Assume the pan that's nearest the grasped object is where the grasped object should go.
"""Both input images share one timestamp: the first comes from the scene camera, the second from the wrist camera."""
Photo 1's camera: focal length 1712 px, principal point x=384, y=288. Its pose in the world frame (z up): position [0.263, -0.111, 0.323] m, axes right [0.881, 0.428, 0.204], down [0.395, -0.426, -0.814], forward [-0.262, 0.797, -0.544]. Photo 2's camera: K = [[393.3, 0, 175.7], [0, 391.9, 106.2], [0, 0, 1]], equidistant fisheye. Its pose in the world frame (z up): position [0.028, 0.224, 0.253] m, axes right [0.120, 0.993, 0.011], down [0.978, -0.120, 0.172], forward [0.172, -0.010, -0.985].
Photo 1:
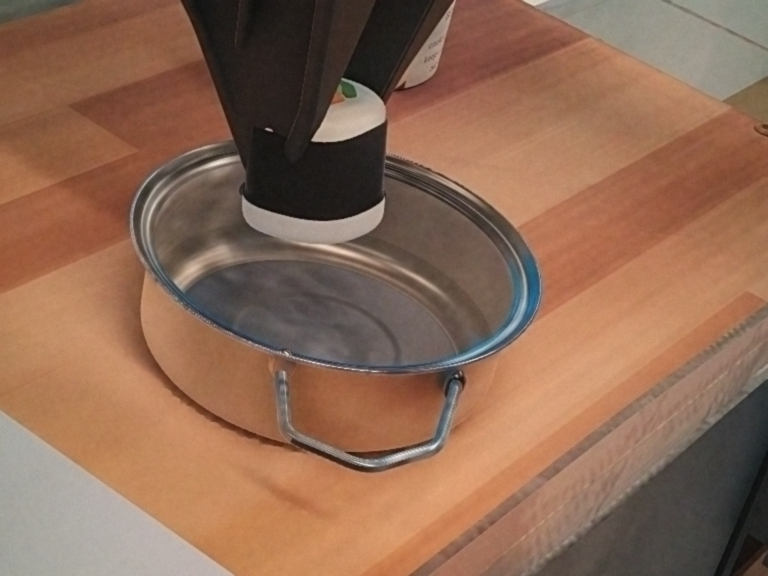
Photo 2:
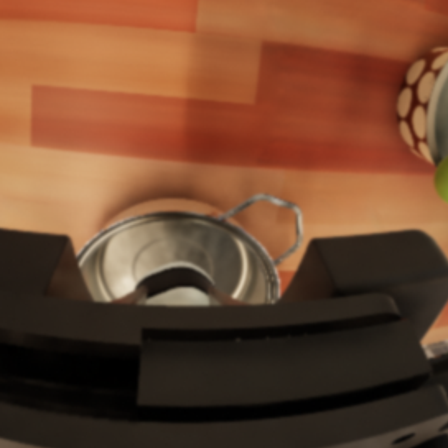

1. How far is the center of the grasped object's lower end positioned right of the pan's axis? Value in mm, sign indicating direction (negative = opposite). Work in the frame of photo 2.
0.9

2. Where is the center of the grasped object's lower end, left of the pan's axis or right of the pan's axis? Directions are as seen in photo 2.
Right

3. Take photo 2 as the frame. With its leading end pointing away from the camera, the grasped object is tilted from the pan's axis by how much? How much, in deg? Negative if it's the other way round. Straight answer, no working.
10

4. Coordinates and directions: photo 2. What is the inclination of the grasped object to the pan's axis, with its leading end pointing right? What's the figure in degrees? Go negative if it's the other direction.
-1

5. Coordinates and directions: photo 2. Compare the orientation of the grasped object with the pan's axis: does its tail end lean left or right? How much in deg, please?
Right, 1°

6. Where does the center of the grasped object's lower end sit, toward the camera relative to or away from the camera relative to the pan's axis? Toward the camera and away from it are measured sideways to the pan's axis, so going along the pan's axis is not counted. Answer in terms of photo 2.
Toward

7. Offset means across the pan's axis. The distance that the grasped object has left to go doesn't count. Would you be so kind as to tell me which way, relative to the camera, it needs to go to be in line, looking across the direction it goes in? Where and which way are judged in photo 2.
Away from the camera
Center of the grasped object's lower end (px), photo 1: x=313, y=215
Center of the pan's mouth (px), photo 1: x=339, y=243
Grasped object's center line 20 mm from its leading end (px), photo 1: x=317, y=137
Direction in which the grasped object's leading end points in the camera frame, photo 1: [-0.06, 0.88, 0.46]
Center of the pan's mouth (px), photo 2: x=172, y=306
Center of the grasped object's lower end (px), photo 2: x=174, y=295
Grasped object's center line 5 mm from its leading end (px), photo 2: x=175, y=300
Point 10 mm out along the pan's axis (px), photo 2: x=173, y=320
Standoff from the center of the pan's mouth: 3.0 mm
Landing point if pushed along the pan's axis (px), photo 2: x=174, y=291
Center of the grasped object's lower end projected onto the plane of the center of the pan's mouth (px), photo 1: x=311, y=226

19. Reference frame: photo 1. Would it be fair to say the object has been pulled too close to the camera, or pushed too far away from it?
pushed

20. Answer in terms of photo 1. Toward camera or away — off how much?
4.8 mm away from the camera.
